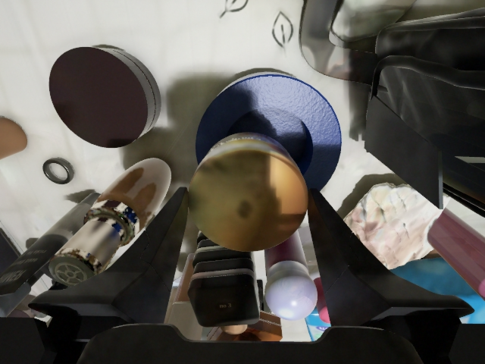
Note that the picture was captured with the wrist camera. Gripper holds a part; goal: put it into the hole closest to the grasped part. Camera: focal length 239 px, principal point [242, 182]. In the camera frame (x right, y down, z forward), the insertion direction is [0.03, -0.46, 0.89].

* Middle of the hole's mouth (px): [267, 153]
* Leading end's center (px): [247, 178]
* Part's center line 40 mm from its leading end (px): [247, 206]
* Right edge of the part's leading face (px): [295, 174]
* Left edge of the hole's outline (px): [223, 157]
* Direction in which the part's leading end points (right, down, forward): [0.02, -0.43, 0.90]
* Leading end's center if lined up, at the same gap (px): [269, 165]
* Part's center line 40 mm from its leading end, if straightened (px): [247, 208]
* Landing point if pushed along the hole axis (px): [248, 164]
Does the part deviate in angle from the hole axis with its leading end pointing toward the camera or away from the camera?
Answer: Away
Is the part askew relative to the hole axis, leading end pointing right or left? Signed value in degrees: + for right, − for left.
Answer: -0.5
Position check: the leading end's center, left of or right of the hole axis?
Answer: Left
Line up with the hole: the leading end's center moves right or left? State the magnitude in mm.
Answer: Right, 16.3 mm
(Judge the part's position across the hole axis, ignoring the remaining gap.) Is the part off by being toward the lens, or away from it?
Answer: Away from the lens, 8.5 mm.
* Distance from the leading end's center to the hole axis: 18.3 mm
